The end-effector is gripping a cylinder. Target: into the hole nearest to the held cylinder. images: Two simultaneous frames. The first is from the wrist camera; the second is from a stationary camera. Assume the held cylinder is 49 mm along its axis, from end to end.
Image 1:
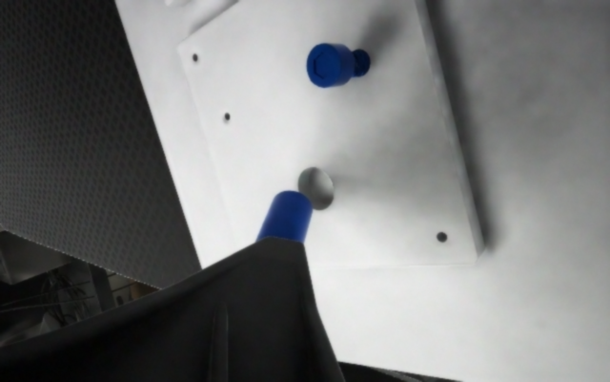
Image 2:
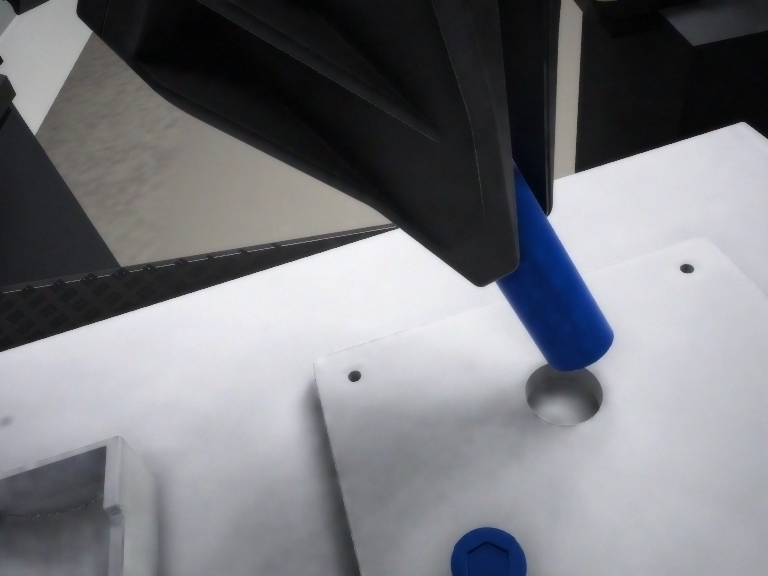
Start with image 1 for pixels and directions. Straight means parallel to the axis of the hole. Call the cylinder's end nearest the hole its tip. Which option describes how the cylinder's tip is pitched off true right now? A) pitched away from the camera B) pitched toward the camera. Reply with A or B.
A
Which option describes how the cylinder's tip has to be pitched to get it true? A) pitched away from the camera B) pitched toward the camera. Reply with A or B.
B
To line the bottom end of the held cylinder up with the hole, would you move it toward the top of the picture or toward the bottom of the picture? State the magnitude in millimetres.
up, 2.8 mm
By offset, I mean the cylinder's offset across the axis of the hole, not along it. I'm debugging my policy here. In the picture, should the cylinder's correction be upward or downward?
Upward
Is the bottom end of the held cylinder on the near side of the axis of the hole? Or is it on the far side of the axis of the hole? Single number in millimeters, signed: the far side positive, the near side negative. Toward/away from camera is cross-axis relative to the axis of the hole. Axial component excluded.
6.3
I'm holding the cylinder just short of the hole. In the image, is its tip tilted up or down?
Up
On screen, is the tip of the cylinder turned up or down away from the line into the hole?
up
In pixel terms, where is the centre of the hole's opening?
[315, 188]
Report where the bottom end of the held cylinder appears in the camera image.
[292, 207]
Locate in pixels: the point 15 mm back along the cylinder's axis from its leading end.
[283, 232]
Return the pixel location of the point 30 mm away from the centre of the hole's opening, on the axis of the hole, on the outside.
[261, 212]
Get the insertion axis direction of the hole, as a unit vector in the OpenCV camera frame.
[0.61, -0.26, 0.75]
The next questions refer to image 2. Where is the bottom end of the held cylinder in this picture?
[580, 347]
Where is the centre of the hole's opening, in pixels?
[563, 392]
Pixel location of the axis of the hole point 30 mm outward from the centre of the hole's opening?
[567, 305]
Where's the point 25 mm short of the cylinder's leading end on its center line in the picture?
[527, 262]
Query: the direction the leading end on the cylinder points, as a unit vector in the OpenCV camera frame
[0.55, 0.75, 0.36]
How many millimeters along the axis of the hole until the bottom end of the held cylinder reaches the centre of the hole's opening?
9.2 mm
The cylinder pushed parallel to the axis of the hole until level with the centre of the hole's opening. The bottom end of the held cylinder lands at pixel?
[578, 371]
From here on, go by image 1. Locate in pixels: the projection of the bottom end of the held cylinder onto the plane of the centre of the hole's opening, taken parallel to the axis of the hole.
[307, 200]
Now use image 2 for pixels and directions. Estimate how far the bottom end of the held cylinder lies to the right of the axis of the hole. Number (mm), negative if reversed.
3.1
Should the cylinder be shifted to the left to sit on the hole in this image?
Yes
